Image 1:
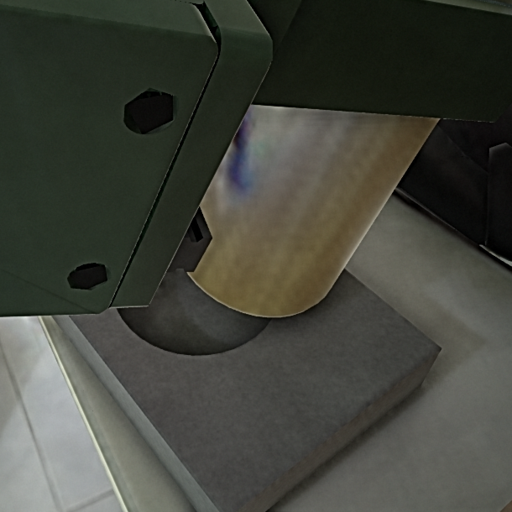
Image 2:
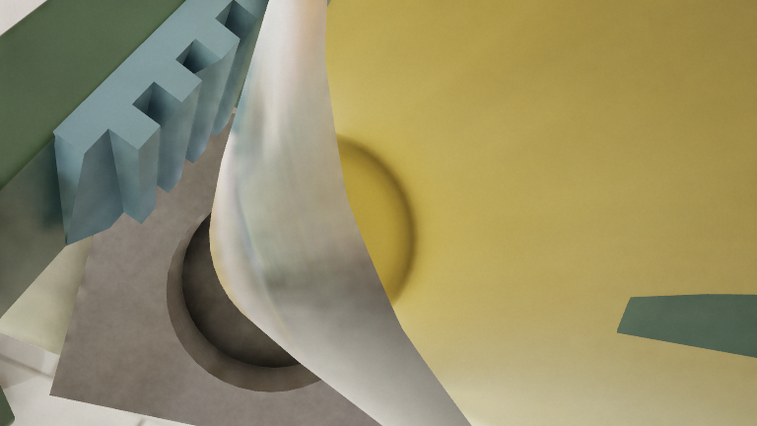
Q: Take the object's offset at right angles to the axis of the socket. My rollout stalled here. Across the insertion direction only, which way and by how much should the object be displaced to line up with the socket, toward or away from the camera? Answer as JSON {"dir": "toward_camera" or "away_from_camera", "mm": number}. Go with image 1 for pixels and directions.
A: {"dir": "toward_camera", "mm": 8}

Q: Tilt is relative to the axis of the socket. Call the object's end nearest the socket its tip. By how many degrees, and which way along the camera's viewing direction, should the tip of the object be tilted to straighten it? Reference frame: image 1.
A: 2.2° away from the camera

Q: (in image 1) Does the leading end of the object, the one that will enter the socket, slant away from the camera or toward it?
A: toward

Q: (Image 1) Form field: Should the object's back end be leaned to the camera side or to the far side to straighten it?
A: The back end should be leaned 2.2° to the camera side.

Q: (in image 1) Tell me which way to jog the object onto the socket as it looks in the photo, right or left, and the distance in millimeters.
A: Left, 19 millimeters

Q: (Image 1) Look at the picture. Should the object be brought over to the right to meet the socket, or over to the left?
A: left

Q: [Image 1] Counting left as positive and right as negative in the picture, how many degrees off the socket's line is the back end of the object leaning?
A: -14.2°
